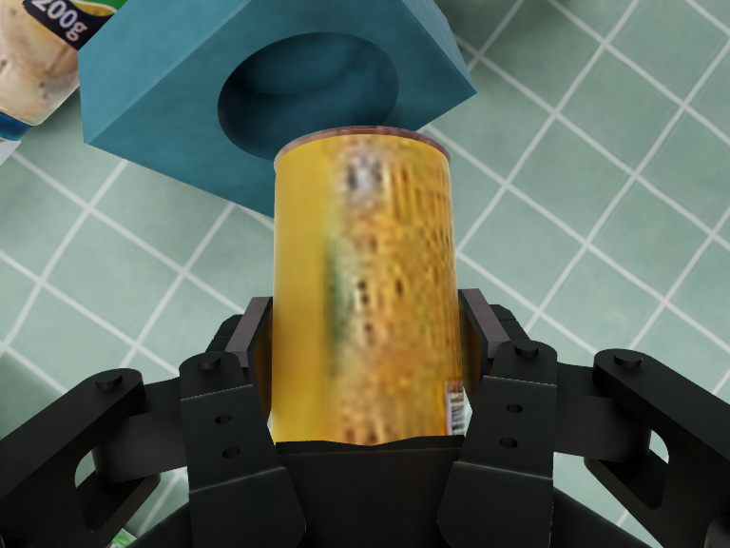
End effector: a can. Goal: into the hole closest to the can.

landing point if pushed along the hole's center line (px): (347, 115)
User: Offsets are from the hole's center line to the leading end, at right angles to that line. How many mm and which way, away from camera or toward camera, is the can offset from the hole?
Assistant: 8.4 mm away from the camera.
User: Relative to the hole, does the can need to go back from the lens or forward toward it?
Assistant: Forward toward the lens, 8.4 mm.
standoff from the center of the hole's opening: 18.0 mm
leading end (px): (362, 164)
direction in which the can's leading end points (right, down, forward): [-0.02, -0.98, 0.19]
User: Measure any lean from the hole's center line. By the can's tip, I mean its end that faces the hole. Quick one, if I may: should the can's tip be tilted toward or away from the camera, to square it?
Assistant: Away
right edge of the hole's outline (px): (399, 80)
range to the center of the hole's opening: 16.4 cm
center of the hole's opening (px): (311, 106)
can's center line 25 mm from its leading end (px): (364, 249)
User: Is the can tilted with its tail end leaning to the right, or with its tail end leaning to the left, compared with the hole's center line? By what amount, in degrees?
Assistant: 14 deg left
